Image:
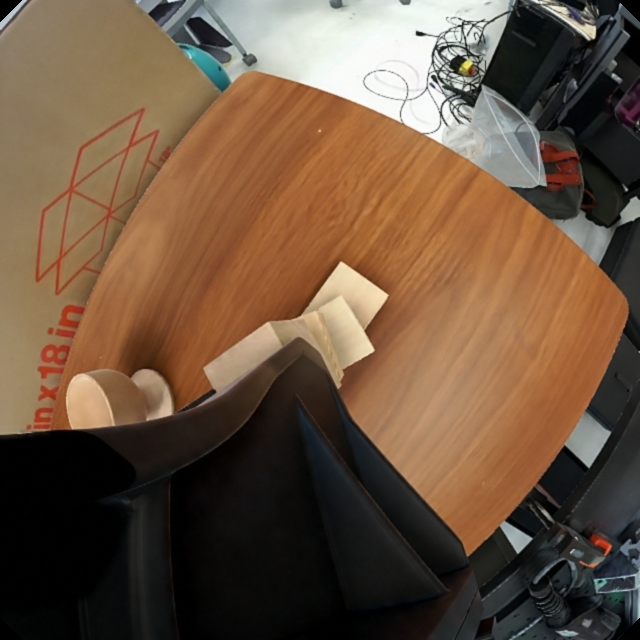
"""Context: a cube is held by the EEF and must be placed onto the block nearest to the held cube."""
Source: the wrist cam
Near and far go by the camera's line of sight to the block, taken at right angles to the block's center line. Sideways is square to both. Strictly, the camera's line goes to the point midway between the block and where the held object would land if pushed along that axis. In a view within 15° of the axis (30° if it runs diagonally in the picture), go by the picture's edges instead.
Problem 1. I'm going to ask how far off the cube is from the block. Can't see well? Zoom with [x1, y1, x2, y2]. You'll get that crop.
[230, 240, 440, 450]
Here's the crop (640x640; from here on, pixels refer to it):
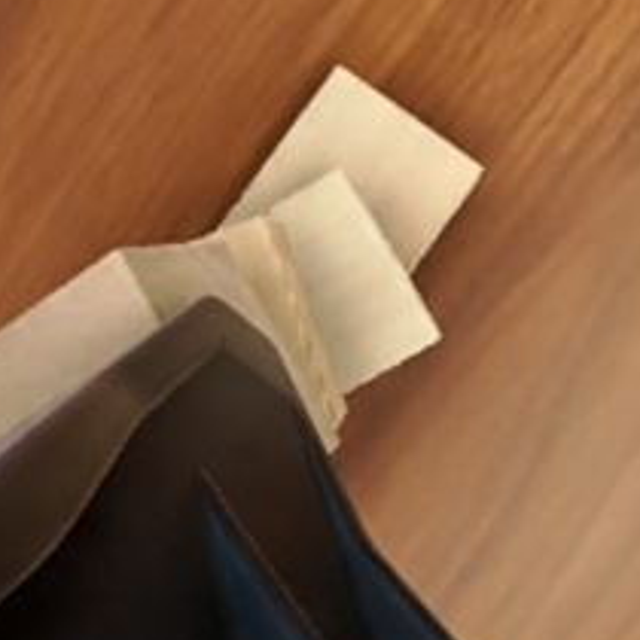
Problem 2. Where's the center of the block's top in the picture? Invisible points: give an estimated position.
(197, 357)
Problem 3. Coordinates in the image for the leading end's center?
(186, 397)
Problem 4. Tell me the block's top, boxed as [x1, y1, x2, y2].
[64, 212, 340, 494]
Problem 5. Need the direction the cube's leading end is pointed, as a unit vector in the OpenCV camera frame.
[0.30, -0.04, 0.95]
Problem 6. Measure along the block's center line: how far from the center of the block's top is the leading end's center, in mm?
2.7 mm
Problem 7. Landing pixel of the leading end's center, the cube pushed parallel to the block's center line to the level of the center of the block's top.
(192, 394)
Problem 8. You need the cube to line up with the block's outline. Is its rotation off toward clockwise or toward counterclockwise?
It's off toward counterclockwise.
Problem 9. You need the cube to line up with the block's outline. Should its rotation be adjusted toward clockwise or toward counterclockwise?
It should be adjusted toward clockwise.
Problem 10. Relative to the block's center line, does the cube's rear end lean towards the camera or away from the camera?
Away
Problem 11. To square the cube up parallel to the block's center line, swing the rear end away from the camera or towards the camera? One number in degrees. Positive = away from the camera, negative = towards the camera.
-9
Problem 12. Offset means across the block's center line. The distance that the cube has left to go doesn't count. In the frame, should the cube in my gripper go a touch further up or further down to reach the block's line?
up
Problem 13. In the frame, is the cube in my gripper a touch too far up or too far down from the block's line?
down
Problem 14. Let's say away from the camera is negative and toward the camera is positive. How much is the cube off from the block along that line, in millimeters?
-2.7 mm
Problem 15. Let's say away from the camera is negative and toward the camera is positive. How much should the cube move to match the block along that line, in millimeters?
+2.7 mm
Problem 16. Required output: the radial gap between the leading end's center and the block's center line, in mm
4.9
